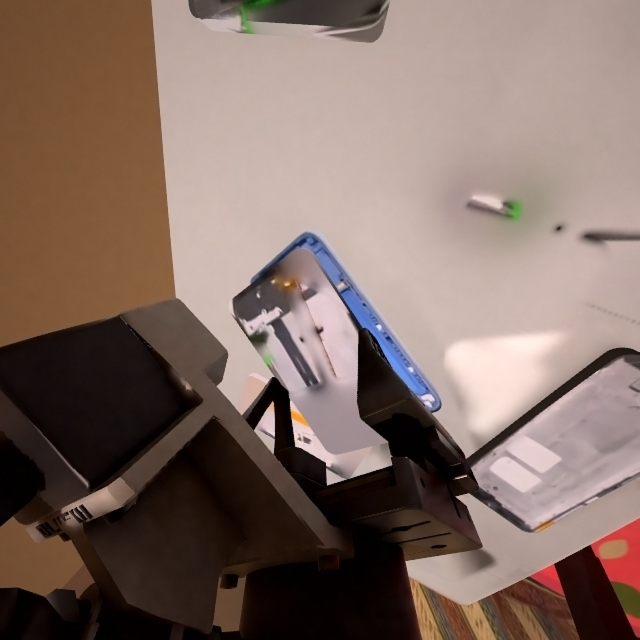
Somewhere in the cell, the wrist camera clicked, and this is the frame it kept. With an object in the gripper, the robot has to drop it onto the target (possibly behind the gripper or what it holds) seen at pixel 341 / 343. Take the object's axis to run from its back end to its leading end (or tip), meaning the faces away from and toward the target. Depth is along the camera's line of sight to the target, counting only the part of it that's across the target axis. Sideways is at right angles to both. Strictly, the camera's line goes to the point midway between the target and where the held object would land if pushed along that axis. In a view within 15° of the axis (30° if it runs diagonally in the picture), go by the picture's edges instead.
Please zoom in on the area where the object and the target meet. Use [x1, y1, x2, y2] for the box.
[130, 120, 500, 490]
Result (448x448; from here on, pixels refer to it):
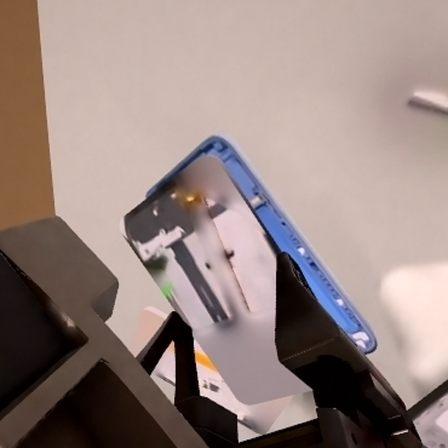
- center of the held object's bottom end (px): [234, 294]
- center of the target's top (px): [256, 270]
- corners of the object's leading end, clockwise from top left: [115, 222], [214, 148], [357, 366], [250, 405]
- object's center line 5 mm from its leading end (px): [233, 298]
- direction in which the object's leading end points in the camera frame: [0.22, -0.31, 0.92]
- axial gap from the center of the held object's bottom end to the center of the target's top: 0.035 m
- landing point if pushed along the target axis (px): [252, 265]
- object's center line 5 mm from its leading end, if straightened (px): [231, 299]
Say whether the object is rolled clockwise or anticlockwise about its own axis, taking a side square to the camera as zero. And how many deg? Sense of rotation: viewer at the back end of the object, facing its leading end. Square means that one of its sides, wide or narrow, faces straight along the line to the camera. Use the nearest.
clockwise, 34 deg
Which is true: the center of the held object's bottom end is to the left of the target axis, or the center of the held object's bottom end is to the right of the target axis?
left
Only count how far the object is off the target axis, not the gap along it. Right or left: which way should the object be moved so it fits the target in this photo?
right
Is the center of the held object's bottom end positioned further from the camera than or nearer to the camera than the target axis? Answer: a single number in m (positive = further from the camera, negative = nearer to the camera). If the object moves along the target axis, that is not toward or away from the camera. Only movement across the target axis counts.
-0.001
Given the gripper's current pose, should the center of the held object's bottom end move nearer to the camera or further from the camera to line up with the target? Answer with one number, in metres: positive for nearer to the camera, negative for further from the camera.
-0.001
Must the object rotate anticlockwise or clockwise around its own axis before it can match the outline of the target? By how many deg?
anticlockwise, 4 deg
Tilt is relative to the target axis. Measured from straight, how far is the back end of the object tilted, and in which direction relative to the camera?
10°, toward the camera
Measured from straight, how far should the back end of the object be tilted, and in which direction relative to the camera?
10°, away from the camera
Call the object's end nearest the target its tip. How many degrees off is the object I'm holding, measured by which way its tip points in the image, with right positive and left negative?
-4°
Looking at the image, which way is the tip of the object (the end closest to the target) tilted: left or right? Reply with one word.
left
